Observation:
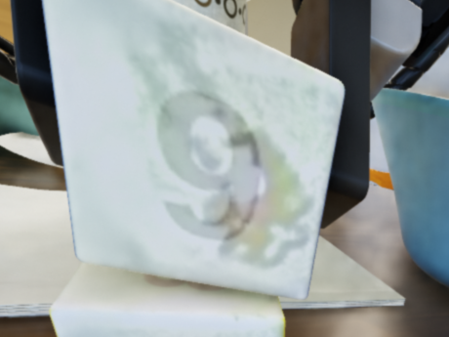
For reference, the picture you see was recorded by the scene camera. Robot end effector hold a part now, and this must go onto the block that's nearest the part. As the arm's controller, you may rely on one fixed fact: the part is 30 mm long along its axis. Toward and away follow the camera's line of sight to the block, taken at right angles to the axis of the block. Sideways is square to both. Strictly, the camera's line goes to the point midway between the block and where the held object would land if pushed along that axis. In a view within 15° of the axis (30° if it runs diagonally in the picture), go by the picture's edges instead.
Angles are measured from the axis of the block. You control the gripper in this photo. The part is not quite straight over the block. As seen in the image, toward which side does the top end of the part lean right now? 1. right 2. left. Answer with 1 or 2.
1
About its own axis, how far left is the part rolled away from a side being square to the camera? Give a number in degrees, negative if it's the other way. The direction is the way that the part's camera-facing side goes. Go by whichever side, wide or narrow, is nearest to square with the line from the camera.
0
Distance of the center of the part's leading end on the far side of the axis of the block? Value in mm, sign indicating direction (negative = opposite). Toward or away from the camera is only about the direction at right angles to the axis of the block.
3.6
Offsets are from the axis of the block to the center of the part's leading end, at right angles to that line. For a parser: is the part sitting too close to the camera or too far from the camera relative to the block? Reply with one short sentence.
It is too far from the camera.
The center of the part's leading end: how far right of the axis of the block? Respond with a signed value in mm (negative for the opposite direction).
4.2
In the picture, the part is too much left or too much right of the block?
Too much right
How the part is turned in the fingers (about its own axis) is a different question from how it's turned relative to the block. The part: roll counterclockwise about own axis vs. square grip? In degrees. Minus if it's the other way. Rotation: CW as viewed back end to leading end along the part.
-8
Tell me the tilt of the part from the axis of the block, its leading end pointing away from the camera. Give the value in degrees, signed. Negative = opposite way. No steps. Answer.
-1
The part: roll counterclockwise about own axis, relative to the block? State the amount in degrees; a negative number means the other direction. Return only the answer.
-1
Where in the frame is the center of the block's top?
(183, 276)
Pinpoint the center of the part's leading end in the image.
(208, 255)
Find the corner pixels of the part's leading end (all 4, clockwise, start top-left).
(118, 211), (286, 250), (308, 304), (73, 264)
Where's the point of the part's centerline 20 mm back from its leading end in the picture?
(214, 123)
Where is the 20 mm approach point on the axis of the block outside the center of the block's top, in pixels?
(163, 135)
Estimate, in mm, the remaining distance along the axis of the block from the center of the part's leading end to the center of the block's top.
2.6 mm
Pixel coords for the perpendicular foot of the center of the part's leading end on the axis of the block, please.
(181, 260)
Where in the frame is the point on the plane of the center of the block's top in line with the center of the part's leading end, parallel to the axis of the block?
(210, 270)
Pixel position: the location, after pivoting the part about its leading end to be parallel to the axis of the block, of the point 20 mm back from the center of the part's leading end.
(195, 117)
